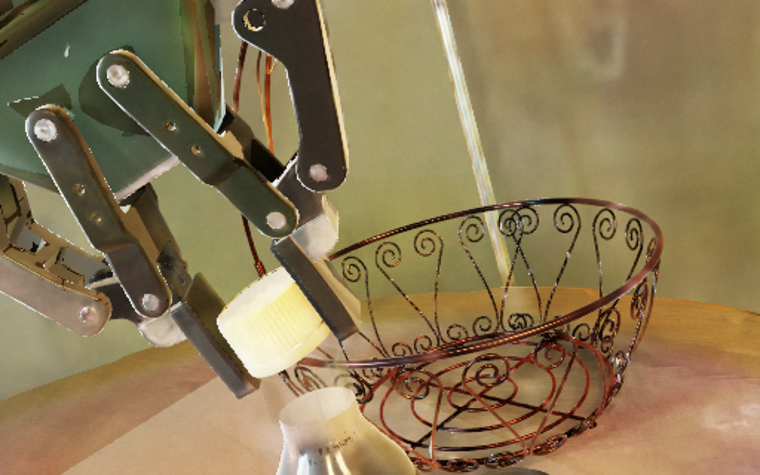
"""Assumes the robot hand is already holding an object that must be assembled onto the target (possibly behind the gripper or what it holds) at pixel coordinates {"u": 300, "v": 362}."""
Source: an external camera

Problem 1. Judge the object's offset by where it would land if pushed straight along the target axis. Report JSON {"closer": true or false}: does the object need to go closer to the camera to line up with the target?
{"closer": true}
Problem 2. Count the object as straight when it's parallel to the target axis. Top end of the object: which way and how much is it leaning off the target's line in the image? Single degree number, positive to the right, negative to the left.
-16.4°
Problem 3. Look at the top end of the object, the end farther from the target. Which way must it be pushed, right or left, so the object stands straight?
Right
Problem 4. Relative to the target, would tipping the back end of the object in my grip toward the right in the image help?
Yes
